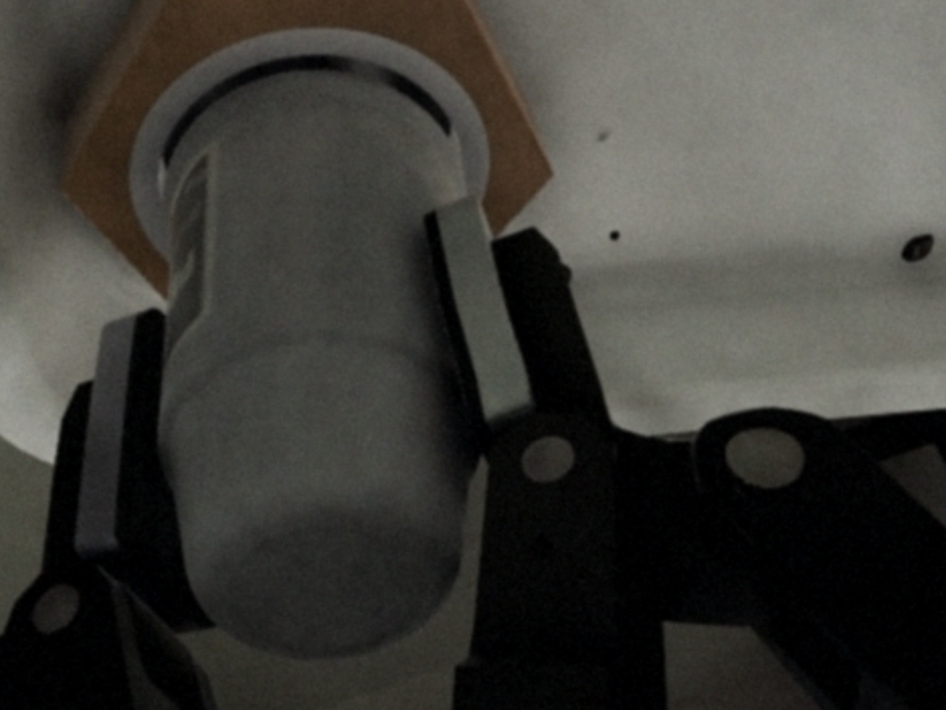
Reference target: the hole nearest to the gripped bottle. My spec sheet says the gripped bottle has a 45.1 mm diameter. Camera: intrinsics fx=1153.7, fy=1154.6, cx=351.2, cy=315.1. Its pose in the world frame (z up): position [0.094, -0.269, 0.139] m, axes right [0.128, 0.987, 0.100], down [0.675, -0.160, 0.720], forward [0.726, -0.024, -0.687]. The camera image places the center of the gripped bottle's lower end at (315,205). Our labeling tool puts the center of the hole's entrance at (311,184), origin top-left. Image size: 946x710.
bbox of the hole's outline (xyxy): [159, 54, 461, 291]
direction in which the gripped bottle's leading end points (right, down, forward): [-0.04, -0.61, 0.79]
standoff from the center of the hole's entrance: 3.7 mm
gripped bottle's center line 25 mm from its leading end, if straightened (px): (329,326)
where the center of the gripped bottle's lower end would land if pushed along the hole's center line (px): (313,189)

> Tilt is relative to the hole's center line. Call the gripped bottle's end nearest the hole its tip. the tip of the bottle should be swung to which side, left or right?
left

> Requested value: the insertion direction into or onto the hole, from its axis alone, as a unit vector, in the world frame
[0.00, 0.00, -1.00]

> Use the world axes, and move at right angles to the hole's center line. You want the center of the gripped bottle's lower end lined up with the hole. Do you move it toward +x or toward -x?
-x

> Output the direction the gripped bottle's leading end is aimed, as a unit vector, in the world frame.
[0.16, 0.04, -0.99]

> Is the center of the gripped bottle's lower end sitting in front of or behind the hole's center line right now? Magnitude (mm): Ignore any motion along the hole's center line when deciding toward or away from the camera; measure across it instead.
1.1 mm behind

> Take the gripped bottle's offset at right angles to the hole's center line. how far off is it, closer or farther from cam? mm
farther, 1.1 mm

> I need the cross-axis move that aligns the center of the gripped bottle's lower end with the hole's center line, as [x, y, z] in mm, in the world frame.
[-1.1, -0.1, 0.0]

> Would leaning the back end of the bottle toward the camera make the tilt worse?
Yes

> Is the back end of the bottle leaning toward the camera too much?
Yes
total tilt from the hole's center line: 9 degrees
